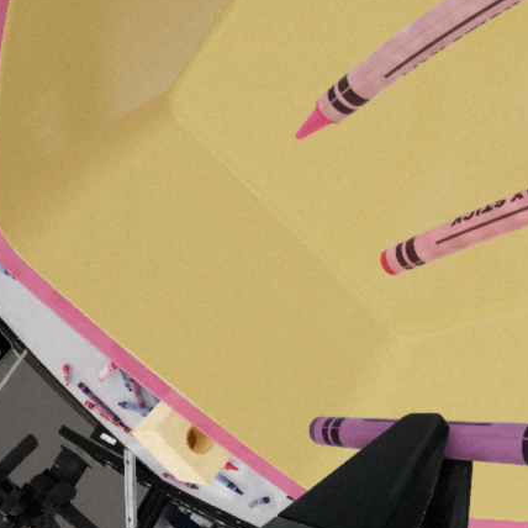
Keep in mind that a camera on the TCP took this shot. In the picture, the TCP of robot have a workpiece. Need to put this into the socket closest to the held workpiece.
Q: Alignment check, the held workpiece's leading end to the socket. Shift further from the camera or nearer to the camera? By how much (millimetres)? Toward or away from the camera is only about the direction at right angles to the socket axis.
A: 2.1 mm nearer
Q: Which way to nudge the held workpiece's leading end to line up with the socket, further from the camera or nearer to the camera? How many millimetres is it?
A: 2.1 mm nearer
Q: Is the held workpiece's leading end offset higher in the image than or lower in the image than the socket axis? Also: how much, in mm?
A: 0.4 mm higher
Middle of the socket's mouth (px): (200, 438)
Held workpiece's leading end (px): (319, 430)
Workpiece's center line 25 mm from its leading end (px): (379, 434)
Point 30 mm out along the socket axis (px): (230, 436)
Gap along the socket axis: 84.4 mm
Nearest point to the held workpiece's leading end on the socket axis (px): (313, 432)
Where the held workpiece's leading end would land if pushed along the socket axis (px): (205, 437)
